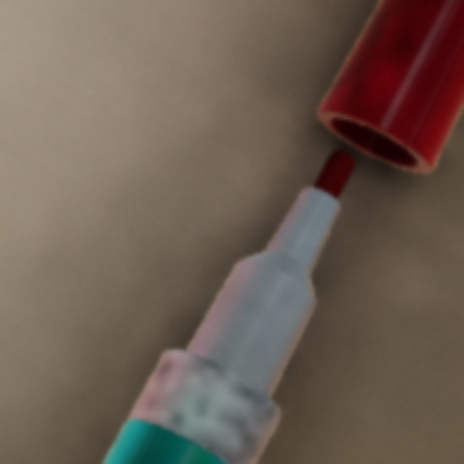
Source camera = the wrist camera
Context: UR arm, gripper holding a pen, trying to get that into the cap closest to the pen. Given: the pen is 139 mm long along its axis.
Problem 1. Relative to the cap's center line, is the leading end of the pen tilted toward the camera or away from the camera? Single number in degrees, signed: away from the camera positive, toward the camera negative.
+12
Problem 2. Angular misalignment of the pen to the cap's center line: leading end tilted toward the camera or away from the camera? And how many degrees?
12° away
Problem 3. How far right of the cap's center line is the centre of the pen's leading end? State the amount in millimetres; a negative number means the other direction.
-2
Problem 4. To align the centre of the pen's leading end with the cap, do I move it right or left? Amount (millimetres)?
2 mm right
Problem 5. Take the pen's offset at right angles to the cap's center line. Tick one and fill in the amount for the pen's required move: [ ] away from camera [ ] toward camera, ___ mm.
Away from camera, 4 mm
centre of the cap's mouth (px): (373, 142)
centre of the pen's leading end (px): (346, 153)
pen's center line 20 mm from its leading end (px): (275, 284)
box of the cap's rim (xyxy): [331, 118, 416, 166]
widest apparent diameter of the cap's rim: 96 px
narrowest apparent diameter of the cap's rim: 21 px
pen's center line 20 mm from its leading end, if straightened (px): (273, 292)
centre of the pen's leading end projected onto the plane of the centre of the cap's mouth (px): (359, 128)
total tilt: 12°
